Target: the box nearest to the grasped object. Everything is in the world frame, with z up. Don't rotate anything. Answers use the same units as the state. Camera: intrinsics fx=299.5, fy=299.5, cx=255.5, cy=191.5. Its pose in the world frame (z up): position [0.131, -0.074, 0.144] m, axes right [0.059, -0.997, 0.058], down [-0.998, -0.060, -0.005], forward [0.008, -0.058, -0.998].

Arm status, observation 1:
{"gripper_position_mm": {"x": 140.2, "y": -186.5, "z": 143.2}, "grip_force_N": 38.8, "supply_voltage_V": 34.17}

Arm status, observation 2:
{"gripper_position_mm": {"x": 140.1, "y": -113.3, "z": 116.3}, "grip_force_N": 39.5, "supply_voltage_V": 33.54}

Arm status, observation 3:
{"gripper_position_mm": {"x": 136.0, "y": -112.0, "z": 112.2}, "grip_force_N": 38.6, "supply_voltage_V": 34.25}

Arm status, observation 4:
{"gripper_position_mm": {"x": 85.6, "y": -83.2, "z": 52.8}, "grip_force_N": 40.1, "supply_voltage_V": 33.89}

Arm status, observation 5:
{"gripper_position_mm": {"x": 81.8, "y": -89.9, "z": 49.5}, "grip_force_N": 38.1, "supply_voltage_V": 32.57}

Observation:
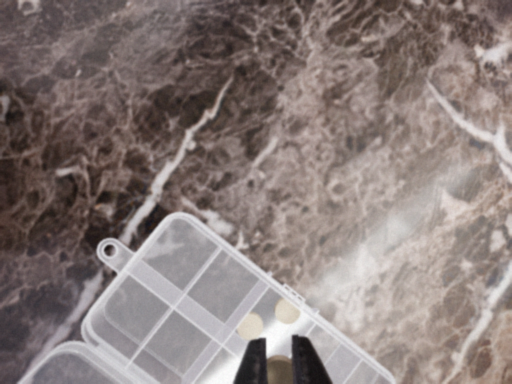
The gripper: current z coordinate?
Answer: 49.5
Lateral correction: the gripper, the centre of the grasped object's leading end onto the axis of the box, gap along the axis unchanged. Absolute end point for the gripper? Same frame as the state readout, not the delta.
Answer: {"x": 81.8, "y": -89.4, "z": 49.5}
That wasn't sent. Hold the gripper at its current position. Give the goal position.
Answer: {"x": 81.8, "y": -89.9, "z": 49.5}
